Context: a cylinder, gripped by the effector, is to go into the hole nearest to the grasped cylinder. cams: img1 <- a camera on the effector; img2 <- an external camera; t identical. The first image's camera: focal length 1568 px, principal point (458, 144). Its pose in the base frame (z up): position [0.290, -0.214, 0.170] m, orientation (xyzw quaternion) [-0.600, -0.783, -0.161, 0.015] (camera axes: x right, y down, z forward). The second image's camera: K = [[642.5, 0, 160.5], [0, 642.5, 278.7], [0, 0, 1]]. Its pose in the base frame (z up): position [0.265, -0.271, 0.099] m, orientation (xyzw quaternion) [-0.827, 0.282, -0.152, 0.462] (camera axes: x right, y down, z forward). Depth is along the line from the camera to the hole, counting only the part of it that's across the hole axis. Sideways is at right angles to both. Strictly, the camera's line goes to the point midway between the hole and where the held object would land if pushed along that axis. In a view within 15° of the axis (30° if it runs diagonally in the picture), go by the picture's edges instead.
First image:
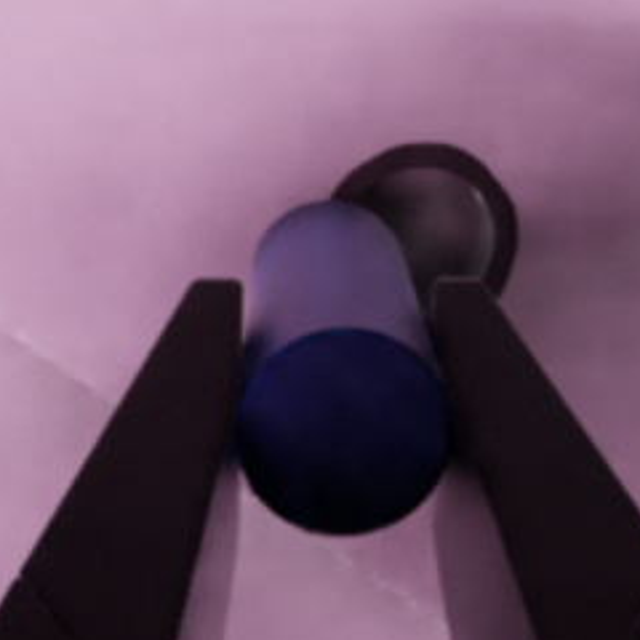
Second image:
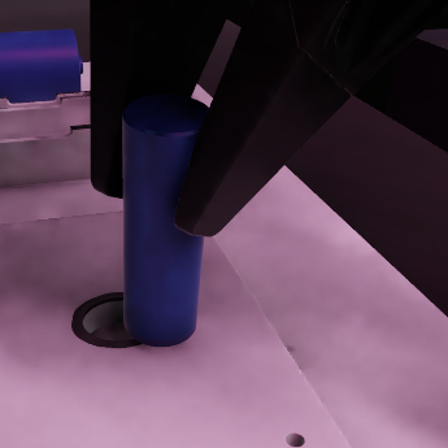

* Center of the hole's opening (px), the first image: (418, 245)
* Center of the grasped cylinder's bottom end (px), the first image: (328, 275)
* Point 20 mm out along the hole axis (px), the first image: (459, 308)
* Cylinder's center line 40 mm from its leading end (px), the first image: (339, 392)
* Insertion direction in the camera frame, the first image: [-0.22, -0.23, 0.95]
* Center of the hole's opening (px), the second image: (120, 318)
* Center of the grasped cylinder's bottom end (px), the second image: (160, 322)
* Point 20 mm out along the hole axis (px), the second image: (115, 240)
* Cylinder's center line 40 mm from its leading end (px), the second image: (166, 162)
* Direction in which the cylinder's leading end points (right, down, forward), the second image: [-0.03, 0.77, 0.64]
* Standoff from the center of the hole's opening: 1.6 mm
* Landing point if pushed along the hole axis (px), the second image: (160, 328)
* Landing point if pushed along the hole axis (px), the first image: (326, 270)
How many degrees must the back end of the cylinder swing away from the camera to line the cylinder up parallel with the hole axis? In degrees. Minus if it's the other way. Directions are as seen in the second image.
+8
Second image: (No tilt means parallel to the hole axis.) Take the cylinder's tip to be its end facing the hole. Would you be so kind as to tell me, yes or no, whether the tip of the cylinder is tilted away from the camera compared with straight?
Yes
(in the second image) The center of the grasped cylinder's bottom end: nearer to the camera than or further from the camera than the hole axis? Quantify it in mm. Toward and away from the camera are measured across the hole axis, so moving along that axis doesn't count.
Nearer, 4.6 mm
